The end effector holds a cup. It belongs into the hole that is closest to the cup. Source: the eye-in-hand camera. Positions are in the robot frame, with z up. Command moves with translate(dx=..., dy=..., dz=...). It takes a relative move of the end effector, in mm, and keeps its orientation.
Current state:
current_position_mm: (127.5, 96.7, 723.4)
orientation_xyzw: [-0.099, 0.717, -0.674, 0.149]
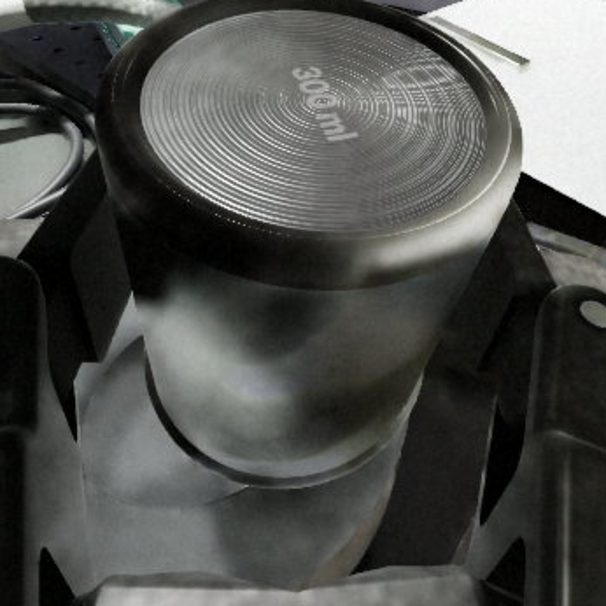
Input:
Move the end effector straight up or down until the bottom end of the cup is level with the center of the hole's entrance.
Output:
translate(dx=0.0, dy=0.0, dz=-18.6)
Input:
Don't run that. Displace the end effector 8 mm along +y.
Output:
translate(dx=0.0, dy=8.0, dz=0.0)
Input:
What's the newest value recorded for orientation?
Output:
[-0.099, 0.717, -0.674, 0.149]
